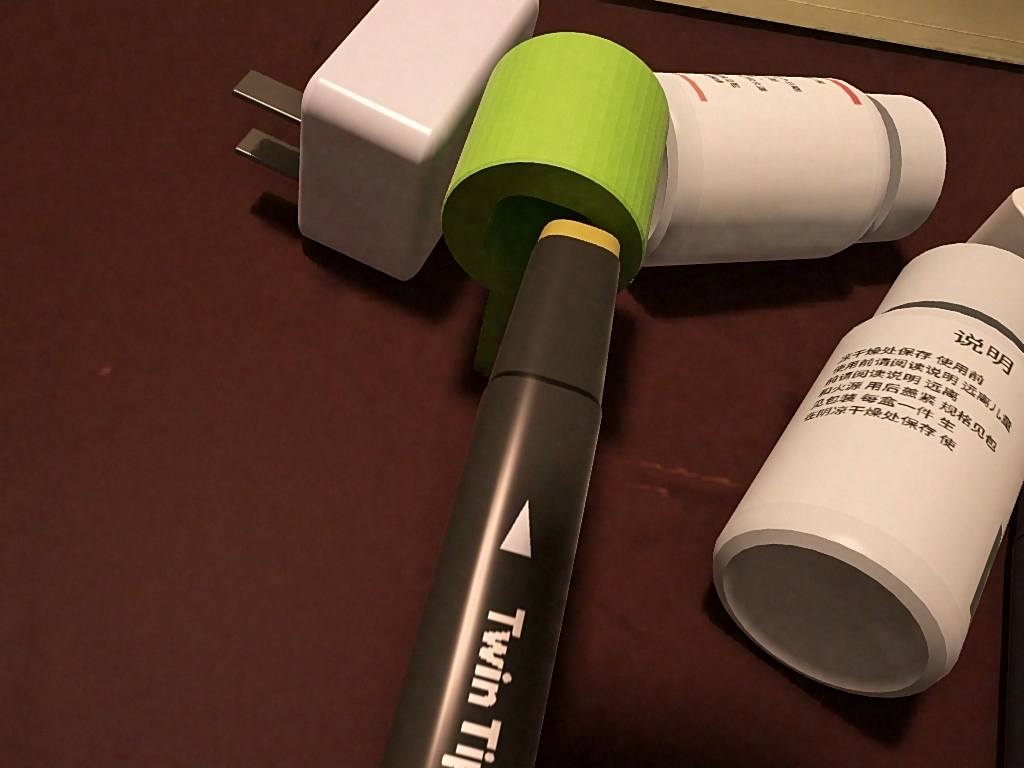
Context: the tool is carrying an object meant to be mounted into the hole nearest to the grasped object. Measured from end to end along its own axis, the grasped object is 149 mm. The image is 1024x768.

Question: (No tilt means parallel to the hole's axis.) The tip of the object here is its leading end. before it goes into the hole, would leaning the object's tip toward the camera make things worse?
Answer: yes

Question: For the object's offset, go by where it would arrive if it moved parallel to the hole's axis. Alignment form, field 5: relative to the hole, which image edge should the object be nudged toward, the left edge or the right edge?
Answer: Left edge

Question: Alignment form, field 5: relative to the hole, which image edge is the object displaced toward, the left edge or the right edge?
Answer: Right edge

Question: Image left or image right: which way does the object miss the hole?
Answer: Image right

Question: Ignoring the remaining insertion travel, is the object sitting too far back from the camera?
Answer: No.

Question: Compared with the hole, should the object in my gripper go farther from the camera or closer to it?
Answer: It should go farther from the camera.
